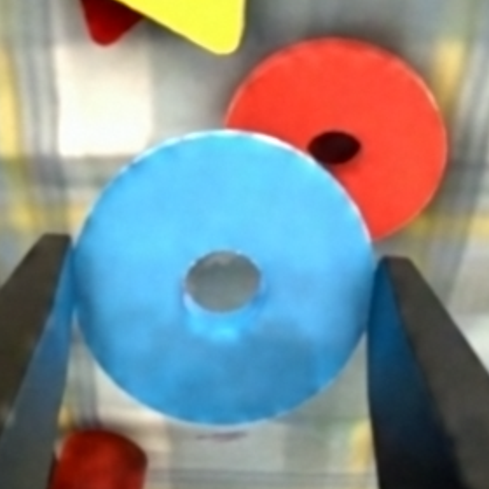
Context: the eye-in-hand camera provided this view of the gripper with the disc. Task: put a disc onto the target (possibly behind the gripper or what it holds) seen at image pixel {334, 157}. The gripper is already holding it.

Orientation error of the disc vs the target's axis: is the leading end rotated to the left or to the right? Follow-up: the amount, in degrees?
7 deg left
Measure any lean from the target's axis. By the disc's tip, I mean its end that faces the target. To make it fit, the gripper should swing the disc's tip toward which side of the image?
Right
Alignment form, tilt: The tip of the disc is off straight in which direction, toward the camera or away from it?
The tip is off straight by 23° away from the camera.
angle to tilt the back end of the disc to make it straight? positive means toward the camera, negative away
-23°
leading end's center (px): (222, 275)
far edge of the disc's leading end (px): (228, 404)
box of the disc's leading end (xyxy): [78, 131, 363, 404]
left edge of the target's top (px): (220, 153)
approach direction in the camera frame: [0.05, -0.65, 0.76]
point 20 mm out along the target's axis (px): (338, 214)
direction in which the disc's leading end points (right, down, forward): [-0.09, -0.32, 0.94]
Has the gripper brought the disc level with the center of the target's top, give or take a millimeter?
no
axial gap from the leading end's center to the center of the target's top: 37.2 mm
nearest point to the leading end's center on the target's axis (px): (343, 278)
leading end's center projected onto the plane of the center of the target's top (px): (240, 155)
